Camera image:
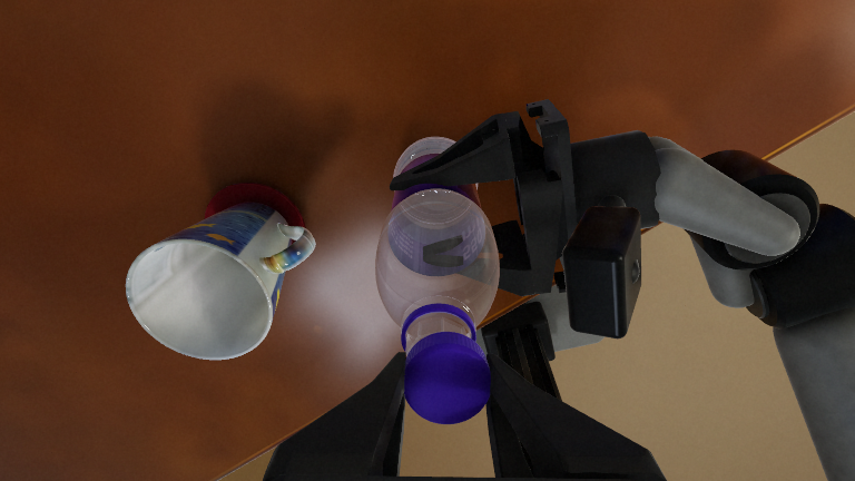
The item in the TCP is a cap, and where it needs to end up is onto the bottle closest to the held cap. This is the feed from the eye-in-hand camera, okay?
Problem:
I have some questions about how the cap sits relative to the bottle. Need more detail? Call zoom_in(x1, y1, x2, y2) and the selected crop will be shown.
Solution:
zoom_in(350, 290, 520, 460)
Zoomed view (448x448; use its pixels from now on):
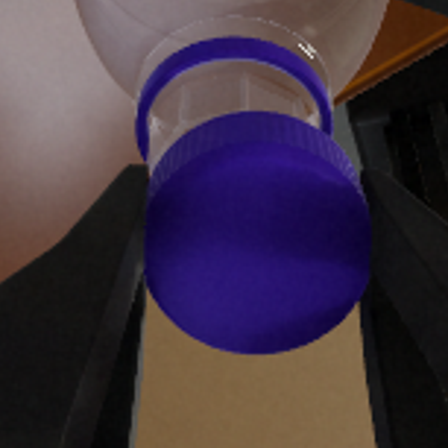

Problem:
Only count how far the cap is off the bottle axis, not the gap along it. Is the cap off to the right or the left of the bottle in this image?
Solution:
The right

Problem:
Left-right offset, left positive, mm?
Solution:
-2.5 mm

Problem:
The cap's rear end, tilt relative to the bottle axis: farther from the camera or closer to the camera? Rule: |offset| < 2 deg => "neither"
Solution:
Closer

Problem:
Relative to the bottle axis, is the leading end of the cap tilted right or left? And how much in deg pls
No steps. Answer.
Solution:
Left, 0.9 deg
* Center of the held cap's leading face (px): (254, 210)
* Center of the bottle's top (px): (234, 177)
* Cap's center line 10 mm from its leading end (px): (257, 252)
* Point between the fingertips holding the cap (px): (252, 204)
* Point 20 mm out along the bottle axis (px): (236, 286)
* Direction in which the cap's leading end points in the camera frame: [0.00, -0.25, 0.97]
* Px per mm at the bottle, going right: 7.2
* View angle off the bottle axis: 40.9 deg
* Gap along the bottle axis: 6.6 mm
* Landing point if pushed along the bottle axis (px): (252, 177)
